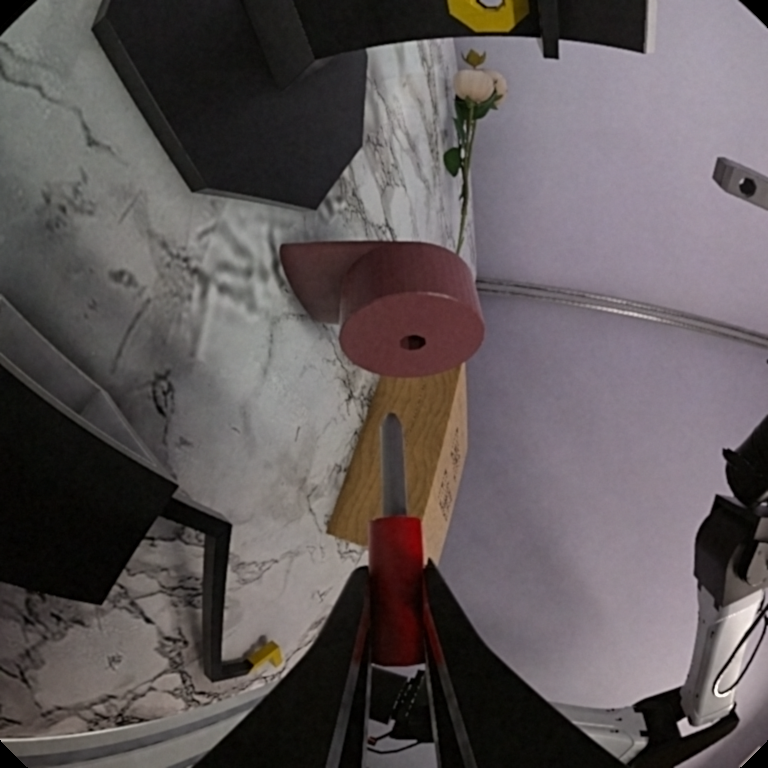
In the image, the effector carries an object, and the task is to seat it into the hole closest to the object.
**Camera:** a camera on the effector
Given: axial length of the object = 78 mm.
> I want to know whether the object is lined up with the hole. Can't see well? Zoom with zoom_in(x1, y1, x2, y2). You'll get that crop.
zoom_in(250, 270, 470, 490)
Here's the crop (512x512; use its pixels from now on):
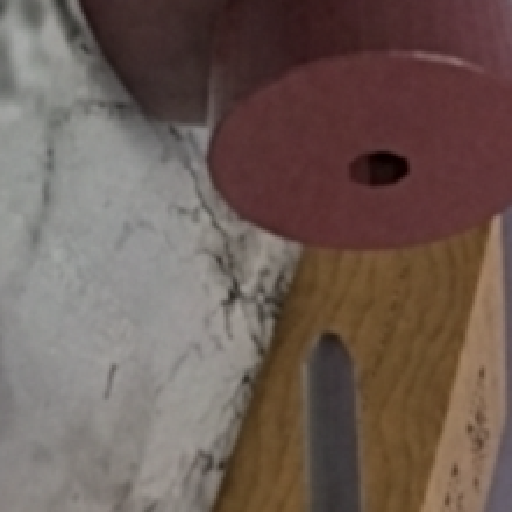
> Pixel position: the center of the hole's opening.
(378, 169)
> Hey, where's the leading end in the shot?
(328, 335)
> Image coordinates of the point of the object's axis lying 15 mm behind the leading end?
(332, 432)
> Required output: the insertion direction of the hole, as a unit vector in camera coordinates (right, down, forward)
[-0.02, -0.88, 0.47]
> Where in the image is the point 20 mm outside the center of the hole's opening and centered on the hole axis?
(386, 283)
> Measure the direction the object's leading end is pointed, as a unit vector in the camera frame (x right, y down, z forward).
[-0.03, -0.83, 0.56]
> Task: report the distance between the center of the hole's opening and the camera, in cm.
13.2 cm
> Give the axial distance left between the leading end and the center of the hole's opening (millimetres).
26.8
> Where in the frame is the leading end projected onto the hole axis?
(389, 326)
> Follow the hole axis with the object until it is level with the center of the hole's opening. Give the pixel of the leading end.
(322, 179)
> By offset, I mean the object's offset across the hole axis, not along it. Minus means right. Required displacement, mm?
-8.8 mm
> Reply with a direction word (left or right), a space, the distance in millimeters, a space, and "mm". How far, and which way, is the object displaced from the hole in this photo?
left 8.8 mm
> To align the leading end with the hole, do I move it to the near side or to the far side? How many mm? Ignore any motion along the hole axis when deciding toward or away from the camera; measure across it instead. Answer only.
2.0 mm to the near side
